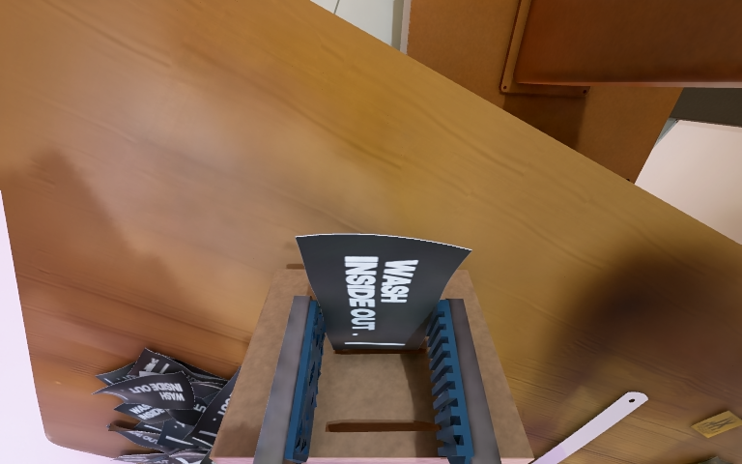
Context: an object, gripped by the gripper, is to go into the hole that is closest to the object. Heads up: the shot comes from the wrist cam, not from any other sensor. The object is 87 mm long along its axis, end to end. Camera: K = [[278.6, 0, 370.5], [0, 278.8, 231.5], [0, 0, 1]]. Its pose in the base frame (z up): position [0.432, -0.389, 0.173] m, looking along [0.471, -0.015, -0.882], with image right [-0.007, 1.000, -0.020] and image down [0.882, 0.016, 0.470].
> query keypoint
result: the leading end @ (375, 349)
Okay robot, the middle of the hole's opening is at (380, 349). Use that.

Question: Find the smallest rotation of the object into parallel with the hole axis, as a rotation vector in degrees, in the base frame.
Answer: [0, -12, 0]

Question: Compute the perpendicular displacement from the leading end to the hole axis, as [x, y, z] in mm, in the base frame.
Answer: [0.0, 2.3, 0.0]

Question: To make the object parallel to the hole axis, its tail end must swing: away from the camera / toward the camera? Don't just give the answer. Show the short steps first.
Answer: Leading end at (375, 349)
50 mm back along its center line: (377, 305)
If it were straight, that would be at (377, 278)
The difference has a component of 24.8 px toward the camera
At about 2.34 px/mm, that's 24.8 / 2.34 = 10.6 mm
Its tail end leans asin(10.6 / 50) = 12° that way, so its leading end points away from the camera
Answer: Away

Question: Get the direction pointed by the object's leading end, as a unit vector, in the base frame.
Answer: [0.92, 0.00, -0.40]

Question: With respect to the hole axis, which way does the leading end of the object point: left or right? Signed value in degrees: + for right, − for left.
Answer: -1
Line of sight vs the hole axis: 28°
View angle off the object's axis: 15°
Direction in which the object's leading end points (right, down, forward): [0.00, 0.62, 0.79]
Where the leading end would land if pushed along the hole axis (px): (375, 349)
